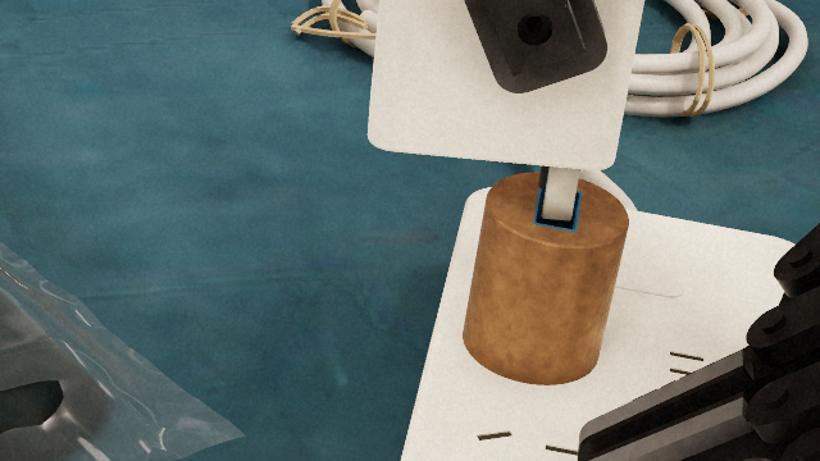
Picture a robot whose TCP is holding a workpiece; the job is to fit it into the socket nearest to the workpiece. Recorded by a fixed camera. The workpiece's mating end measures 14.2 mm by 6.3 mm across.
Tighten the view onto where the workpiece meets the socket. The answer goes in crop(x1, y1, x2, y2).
crop(460, 50, 670, 260)
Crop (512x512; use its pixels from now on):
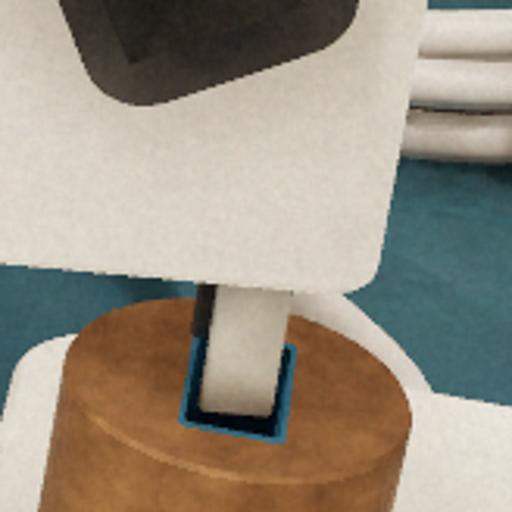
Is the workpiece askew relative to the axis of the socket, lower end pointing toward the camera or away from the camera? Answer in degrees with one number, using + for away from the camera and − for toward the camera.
0
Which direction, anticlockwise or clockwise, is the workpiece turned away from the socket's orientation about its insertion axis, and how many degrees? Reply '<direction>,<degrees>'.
anticlockwise,8
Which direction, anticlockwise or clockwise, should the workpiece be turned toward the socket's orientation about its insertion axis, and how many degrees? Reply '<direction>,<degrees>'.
clockwise,8
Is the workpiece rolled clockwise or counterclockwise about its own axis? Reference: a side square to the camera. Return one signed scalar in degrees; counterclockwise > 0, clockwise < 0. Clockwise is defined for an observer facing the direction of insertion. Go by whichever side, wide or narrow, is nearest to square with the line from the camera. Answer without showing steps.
+8
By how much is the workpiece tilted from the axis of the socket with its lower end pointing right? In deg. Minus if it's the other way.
+2
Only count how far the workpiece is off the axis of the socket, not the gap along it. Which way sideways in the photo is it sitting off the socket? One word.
left
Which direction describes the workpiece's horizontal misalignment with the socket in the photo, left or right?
Left
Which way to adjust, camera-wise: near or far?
Far.
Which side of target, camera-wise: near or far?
Near.
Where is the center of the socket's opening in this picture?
(238, 384)
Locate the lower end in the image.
(229, 374)
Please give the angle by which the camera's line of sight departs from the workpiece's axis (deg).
61
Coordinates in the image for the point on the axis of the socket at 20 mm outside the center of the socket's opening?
(279, 182)
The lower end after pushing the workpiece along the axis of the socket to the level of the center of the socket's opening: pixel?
(225, 394)
